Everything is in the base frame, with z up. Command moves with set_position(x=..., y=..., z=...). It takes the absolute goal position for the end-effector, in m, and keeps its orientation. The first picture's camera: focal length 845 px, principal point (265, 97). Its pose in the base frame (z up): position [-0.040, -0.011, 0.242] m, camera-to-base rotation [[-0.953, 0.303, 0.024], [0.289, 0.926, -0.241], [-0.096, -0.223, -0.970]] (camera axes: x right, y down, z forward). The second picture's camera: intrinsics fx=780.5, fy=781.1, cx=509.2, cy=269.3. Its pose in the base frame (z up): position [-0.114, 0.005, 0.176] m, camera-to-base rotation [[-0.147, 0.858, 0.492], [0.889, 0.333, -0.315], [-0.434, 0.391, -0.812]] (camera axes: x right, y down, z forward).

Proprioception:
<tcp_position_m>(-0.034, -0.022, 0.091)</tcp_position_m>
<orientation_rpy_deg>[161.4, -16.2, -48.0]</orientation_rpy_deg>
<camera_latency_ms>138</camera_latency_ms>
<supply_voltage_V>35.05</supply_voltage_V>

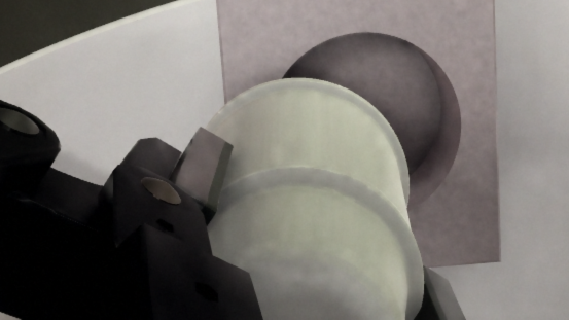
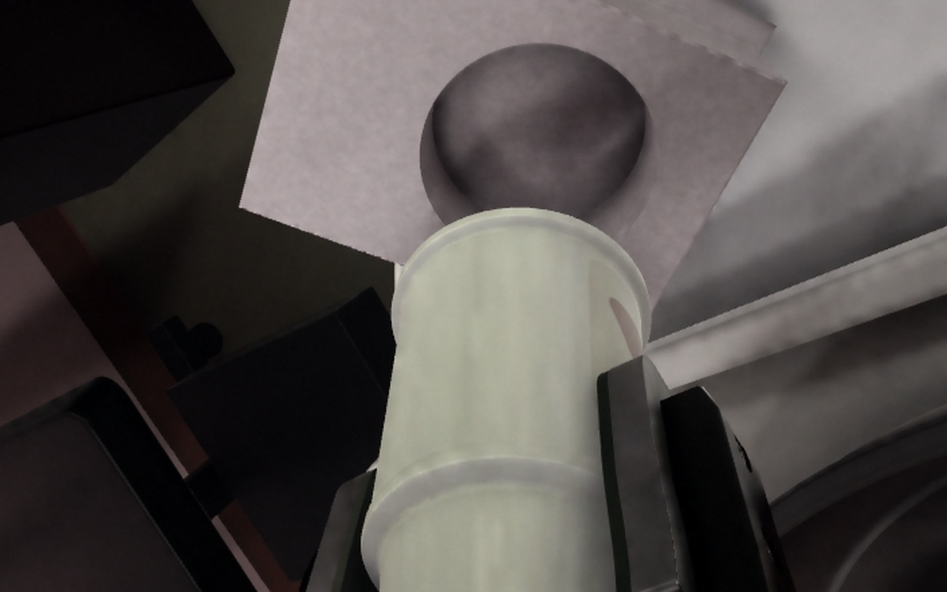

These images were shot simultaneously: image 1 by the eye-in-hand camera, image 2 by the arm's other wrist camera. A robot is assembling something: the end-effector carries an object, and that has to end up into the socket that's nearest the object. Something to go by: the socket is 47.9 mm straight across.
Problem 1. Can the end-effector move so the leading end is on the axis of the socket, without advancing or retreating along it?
set_position(x=-0.053, y=-0.022, z=0.091)

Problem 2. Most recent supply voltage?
35.05 V
